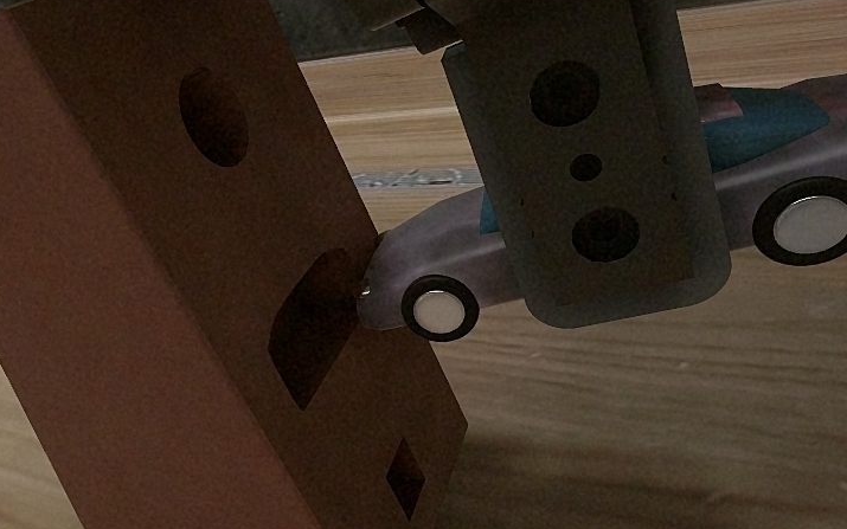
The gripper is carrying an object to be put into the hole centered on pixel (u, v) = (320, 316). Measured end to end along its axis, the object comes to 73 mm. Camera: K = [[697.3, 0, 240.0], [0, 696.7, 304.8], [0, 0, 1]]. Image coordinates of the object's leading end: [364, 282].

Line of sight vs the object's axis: 70°
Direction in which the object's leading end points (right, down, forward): [-0.83, 0.24, 0.50]
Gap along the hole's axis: 1.7 mm
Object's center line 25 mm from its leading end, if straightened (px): [512, 248]
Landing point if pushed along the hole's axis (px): [356, 284]
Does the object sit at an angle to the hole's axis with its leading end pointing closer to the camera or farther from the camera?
Closer
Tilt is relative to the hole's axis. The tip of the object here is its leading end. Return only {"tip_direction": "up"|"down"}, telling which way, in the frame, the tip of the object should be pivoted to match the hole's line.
{"tip_direction": "up"}
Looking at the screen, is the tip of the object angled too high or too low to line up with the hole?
Too low
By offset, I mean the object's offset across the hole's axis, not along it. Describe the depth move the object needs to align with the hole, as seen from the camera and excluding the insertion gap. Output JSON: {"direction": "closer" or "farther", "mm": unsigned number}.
{"direction": "closer", "mm": 13.0}
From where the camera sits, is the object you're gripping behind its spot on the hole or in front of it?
Behind
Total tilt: 9°
